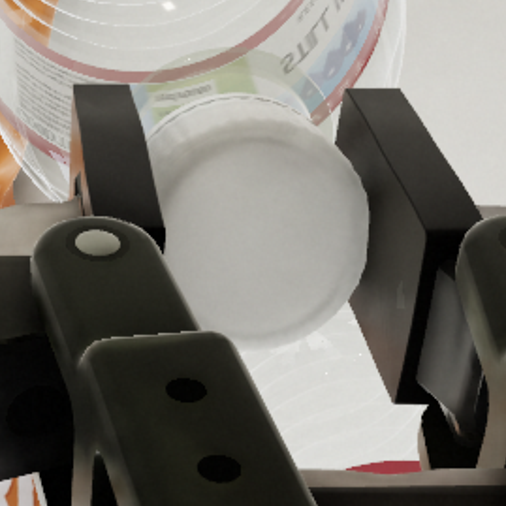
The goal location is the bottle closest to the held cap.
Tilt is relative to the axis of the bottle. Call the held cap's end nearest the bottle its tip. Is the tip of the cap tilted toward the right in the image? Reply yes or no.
no
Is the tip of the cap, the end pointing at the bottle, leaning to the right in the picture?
No
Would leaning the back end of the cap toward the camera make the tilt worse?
Yes
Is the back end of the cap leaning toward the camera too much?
Yes
